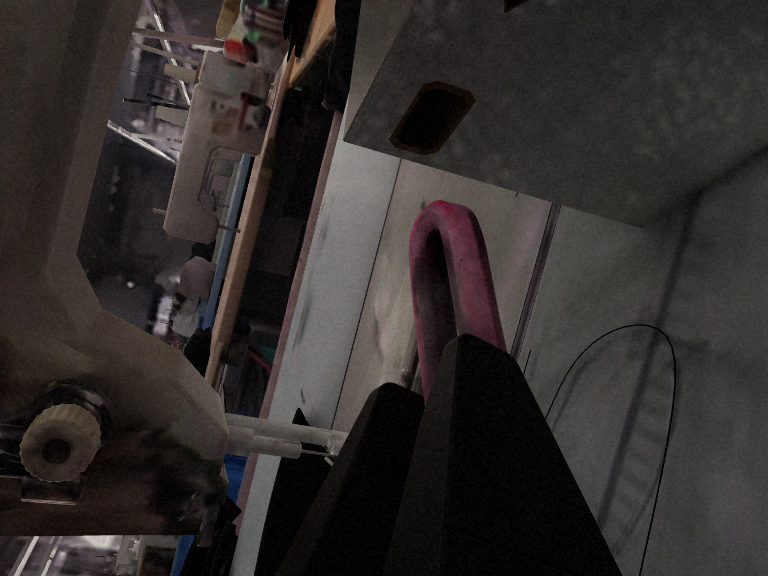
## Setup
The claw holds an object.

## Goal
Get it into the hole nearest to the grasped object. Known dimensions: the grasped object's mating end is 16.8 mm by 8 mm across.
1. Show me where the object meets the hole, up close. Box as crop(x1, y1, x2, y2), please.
crop(210, 0, 570, 360)
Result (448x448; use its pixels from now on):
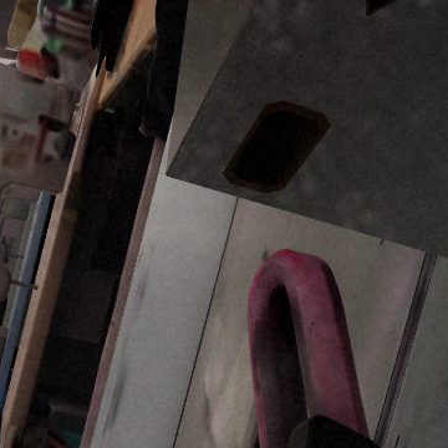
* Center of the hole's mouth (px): (274,150)
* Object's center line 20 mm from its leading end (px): (304,378)
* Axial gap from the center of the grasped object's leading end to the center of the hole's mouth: 16 mm
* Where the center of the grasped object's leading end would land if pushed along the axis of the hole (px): (288,173)
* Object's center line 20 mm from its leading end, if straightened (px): (276,378)
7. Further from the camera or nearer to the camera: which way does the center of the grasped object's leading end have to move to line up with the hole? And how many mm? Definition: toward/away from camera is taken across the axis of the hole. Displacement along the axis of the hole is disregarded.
Nearer, 5 mm
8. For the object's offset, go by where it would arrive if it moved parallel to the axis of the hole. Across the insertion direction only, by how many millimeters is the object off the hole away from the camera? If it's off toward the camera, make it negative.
+5 mm
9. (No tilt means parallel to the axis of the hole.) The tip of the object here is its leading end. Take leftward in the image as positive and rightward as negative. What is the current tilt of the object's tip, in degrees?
11°
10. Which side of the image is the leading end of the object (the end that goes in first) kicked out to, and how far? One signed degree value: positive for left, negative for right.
11°
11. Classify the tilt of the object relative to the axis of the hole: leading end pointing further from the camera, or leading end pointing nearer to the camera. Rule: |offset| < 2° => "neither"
neither
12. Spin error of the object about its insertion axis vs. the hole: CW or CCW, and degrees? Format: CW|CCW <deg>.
CW 10
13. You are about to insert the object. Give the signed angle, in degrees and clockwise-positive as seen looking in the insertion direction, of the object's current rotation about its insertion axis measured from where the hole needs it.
+10°
